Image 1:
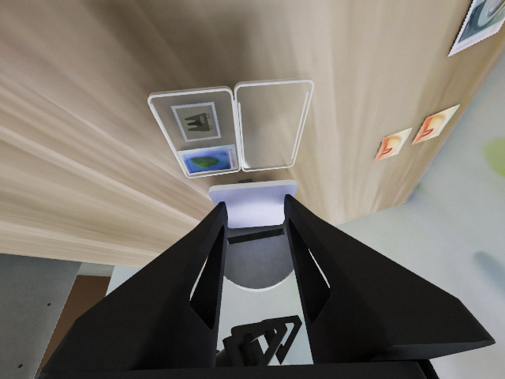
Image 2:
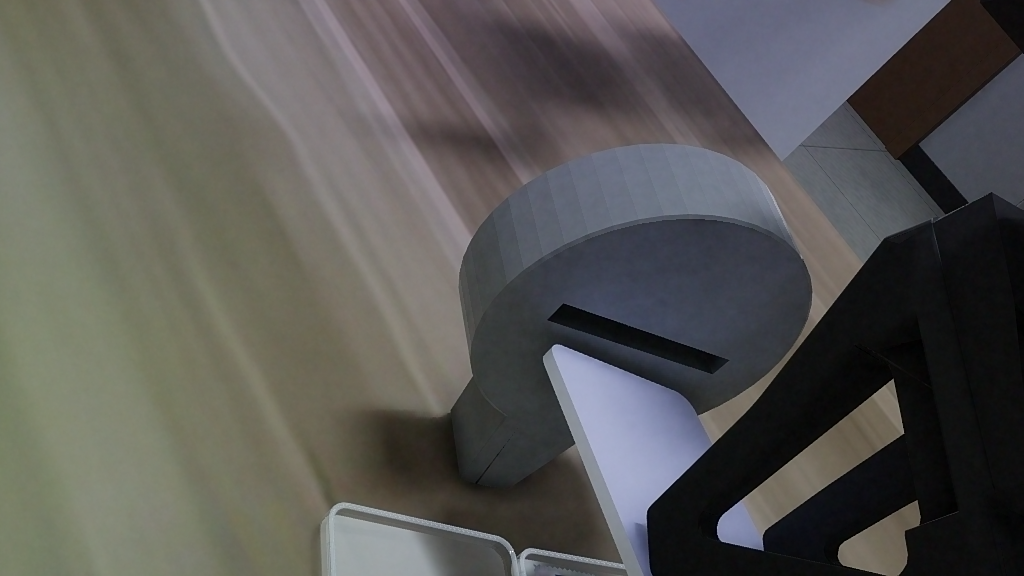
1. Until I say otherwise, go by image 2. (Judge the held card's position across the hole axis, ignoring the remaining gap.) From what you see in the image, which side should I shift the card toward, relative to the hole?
The right
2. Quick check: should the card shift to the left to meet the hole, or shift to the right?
It should shift to the right.
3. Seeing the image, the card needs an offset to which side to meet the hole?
The right
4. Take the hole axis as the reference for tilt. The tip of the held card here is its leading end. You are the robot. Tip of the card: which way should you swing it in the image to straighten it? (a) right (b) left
a
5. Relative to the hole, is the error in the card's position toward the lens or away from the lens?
Away from the lens
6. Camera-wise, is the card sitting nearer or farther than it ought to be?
farther
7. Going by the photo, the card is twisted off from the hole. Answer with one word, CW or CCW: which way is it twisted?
CW
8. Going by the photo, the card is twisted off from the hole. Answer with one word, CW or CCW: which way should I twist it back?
CCW
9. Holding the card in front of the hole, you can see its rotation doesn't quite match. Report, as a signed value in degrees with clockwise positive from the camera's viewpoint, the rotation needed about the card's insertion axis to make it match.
-6 degrees
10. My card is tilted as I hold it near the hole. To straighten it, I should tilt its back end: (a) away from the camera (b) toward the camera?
a
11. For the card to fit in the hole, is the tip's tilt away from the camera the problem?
Yes
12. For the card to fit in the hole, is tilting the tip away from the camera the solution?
No
